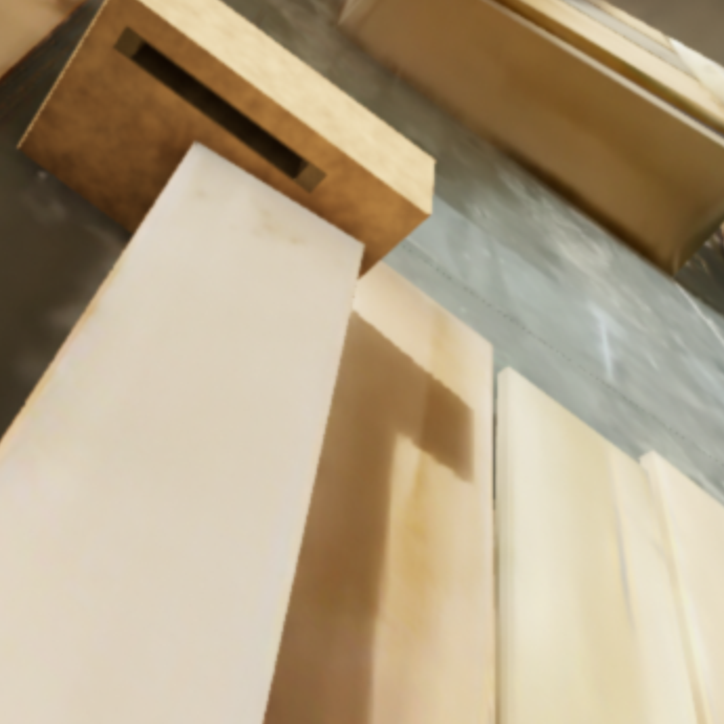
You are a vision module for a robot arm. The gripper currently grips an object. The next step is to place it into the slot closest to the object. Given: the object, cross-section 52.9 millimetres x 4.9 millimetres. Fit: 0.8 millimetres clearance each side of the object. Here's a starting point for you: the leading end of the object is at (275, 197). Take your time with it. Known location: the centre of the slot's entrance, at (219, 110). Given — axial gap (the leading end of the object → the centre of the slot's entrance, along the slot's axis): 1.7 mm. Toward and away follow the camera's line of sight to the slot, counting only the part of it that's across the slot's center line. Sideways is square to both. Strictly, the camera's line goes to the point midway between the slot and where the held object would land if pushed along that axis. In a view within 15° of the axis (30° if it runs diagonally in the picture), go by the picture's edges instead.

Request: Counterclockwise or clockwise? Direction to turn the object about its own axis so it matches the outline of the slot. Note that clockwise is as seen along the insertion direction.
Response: clockwise

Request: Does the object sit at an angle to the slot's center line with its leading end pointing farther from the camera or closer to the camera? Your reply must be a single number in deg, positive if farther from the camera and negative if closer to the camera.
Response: 1

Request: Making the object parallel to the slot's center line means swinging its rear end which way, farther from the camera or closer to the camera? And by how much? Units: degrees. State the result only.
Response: farther, 1°

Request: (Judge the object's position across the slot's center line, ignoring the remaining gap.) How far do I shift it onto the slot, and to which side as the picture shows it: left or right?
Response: 24 mm to the left

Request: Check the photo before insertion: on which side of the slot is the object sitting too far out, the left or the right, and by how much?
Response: The right, 24 mm

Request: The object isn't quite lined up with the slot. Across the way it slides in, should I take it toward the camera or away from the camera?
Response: toward

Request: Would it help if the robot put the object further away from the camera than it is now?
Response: No

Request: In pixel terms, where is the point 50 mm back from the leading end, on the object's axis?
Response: (230, 309)

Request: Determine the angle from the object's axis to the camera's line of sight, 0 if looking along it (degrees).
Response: 32°

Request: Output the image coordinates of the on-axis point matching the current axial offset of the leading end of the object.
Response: (217, 113)

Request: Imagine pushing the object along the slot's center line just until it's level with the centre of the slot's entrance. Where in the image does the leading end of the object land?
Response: (276, 194)

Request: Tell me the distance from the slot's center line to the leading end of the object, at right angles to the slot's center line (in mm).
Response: 28 mm
